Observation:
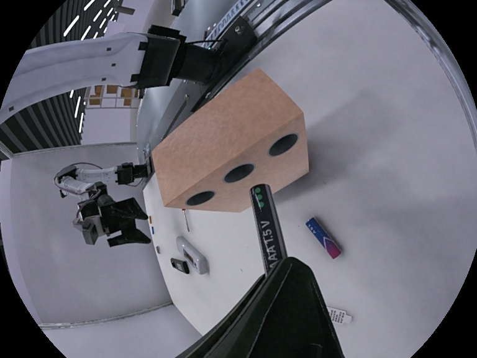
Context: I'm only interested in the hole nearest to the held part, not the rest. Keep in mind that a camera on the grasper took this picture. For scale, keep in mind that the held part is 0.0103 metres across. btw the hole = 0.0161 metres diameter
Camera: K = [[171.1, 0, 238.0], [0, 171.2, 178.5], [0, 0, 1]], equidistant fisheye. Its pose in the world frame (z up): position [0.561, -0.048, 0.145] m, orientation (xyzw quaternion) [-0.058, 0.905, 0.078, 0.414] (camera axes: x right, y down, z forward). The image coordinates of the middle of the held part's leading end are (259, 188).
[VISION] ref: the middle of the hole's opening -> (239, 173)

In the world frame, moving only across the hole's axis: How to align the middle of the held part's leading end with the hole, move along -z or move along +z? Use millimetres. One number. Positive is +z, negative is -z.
+4

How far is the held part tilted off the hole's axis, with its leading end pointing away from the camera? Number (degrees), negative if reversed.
+14

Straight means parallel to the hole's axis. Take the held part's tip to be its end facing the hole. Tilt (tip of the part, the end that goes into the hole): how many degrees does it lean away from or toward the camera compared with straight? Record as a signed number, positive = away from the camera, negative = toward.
14°

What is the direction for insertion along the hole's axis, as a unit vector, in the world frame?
[0.68, -0.73, 0.00]

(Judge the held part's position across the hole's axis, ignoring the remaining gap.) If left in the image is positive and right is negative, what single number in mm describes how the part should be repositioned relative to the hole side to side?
+5 mm

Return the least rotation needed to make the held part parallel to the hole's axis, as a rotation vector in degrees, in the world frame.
[-14, -13, 0]

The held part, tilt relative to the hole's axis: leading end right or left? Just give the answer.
right
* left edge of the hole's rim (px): (224, 181)
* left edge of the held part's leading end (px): (249, 191)
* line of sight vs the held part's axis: 61°
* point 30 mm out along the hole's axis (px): (267, 229)
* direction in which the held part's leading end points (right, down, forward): [-0.14, -0.82, 0.55]
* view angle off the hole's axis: 67°
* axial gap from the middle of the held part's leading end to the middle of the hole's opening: 11 mm
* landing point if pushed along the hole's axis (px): (249, 168)
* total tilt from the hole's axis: 19°
